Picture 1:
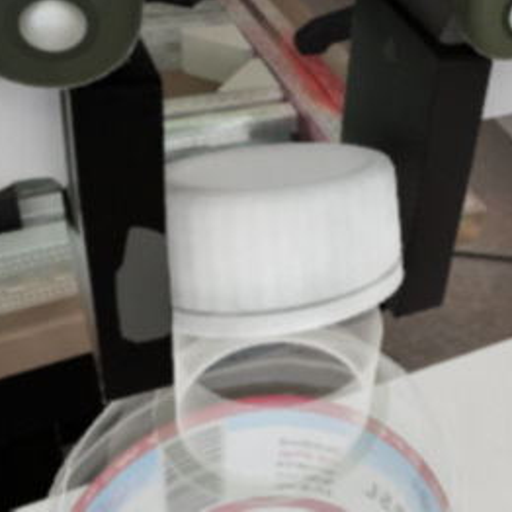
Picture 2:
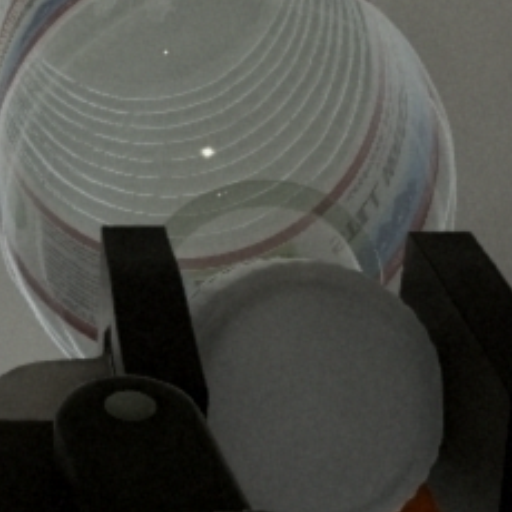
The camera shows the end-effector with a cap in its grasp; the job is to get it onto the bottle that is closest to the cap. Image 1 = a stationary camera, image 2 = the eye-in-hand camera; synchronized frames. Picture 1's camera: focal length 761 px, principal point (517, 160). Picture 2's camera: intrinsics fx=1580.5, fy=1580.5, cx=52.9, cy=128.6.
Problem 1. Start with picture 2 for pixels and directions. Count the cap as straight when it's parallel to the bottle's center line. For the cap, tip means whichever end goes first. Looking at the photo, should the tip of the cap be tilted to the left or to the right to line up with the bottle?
To the right.
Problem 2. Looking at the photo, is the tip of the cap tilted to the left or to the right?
To the left.
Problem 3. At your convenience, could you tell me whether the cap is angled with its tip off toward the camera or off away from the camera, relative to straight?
Away
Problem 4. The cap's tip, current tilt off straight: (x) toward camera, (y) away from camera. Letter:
y
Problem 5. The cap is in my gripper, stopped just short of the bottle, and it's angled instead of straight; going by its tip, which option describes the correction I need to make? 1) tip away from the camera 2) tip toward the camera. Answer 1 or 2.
2
